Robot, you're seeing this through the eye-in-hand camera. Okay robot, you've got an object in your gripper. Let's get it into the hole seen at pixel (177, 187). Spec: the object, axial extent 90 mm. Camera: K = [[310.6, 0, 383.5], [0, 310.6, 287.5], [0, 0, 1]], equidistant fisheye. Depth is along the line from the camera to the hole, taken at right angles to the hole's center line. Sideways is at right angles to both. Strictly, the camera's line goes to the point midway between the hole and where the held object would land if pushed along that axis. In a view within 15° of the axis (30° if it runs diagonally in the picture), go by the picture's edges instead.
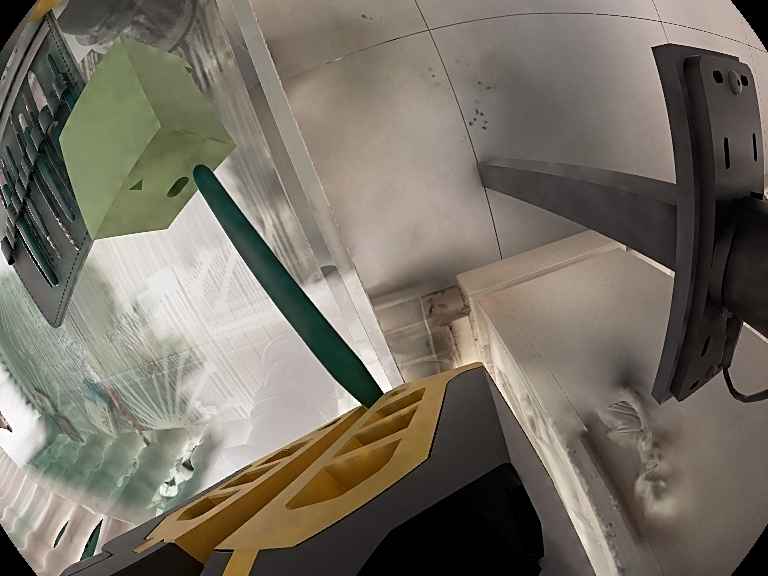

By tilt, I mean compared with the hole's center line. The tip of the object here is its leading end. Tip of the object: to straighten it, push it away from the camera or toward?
Away

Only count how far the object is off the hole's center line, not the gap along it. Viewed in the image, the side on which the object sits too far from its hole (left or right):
Right

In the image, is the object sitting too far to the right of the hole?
Yes

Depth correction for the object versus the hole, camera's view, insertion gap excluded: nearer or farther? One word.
farther

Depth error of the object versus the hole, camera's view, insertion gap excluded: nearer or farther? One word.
nearer

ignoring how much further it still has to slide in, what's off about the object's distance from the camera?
it's too close
